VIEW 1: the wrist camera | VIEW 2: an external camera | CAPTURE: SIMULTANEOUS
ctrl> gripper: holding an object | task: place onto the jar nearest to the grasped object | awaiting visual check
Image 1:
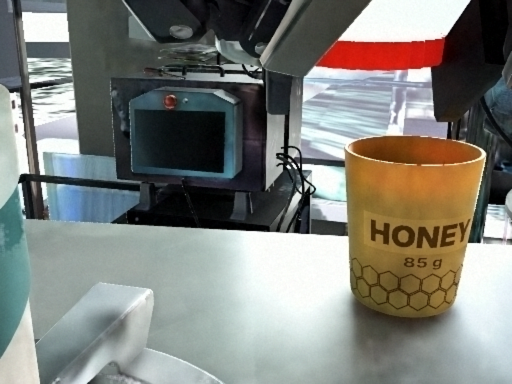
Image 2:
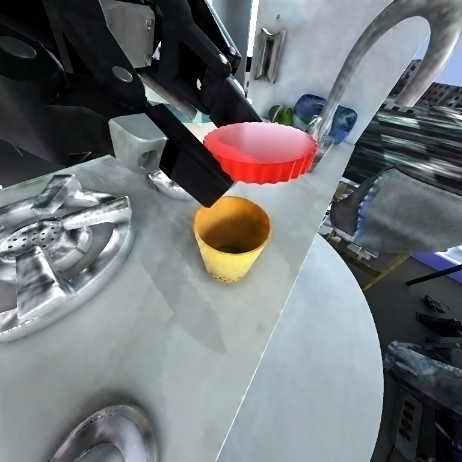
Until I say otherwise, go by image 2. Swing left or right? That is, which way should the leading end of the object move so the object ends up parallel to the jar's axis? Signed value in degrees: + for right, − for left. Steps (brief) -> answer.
Leading end at (256,155)
10 mm back along its center line: (259,132)
If it were straight, that would be at (261,132)
The difference has a component of 2.0 px left
At about 2.3 px/mm, that's 2.0 / 2.3 = 0.9 mm
Its top leans asin(0.9 / 10) = 5° that way, so its leading end points right
Answer: -5
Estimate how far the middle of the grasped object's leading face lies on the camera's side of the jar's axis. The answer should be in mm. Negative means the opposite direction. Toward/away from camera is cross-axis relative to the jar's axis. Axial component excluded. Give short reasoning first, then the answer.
Image 2: leading end at (256,155), jar at (232,220)
Image 1: leading end at (359,57), jar at (413,148)
Let g be the gap along the axis, d the offset away from image 2's camera, and s the offset to the right in image 2
s ≈ 6.3 mm
In image 2 it looks 32.9 mm out along the axis: 0.67 g + 0.74 d - 0.04 s = 32.9
In image 1 it looks 27.5 mm out along the axis: 0.98 g - 0.12 d + 0.18 s = 27.5
Solving: g = 29.2 mm, d = 18.4 mm
Answer: -18.4
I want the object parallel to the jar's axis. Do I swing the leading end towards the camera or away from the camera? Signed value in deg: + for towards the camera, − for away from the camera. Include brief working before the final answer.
If it were straight, the object would be seen about 66° from end-on
It's seen about 67° from end-on
Its top leans 67 - 66 = 1° away from the camera, so its leading end points towards the camera
Answer: -1
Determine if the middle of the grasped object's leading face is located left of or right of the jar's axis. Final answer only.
Right
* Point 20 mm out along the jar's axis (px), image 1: (418,86)
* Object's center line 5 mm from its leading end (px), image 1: (361,40)
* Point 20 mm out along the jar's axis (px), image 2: (236,192)
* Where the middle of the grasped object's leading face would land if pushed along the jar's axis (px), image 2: (246,201)
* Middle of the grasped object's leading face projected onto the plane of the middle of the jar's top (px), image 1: (354,147)
